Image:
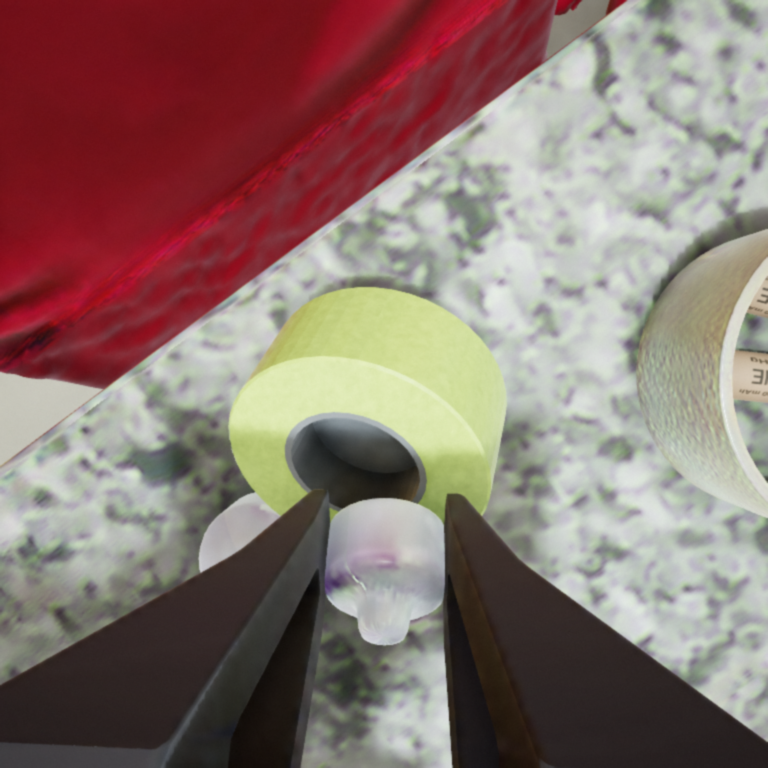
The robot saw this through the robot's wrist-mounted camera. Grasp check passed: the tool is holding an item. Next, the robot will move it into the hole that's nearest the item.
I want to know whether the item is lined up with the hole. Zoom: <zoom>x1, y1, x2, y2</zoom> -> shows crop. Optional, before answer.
<zoom>200, 340, 560, 700</zoom>
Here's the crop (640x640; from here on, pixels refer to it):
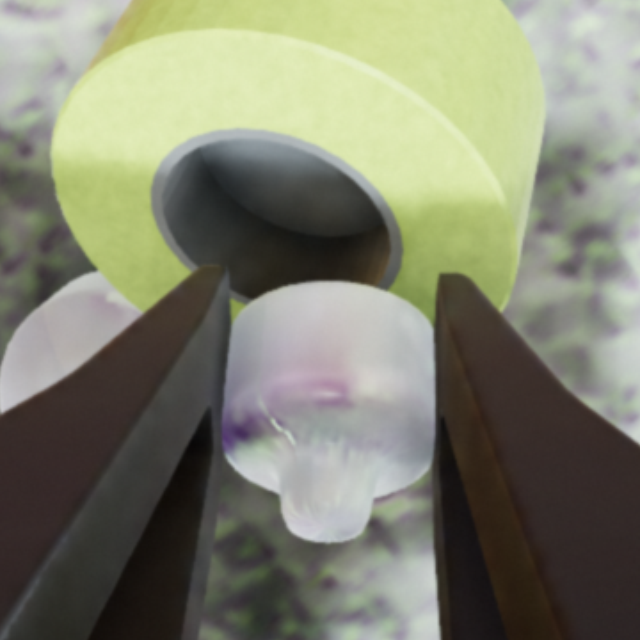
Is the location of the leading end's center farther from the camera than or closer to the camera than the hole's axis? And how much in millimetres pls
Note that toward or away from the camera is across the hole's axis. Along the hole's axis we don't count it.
0 mm
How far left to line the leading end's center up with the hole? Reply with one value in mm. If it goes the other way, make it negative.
10
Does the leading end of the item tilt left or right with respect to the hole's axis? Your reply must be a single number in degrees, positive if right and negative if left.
-13
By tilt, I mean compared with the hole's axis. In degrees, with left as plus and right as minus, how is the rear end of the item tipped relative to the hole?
-13°
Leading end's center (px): [333, 341]
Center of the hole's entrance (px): [274, 229]
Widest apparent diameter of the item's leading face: 212 px
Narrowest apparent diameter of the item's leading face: 123 px
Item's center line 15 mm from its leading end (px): [327, 469]
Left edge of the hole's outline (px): [163, 187]
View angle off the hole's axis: 49°
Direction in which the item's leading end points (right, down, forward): [0.04, -0.69, 0.73]
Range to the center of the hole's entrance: 14.1 cm
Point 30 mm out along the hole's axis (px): [184, 448]
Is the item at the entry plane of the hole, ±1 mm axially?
No
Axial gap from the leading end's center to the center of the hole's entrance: 12 mm
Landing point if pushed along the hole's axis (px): [358, 263]
